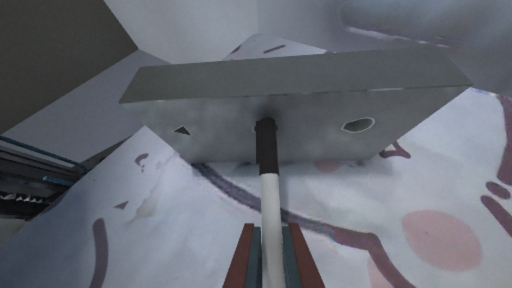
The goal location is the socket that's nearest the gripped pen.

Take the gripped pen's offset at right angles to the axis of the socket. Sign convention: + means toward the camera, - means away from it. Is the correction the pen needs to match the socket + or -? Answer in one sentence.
The correction is -.

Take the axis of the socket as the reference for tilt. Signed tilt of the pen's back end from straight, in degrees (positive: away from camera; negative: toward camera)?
+6°

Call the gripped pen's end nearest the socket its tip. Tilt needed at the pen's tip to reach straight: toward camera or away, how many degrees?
Away, 6°
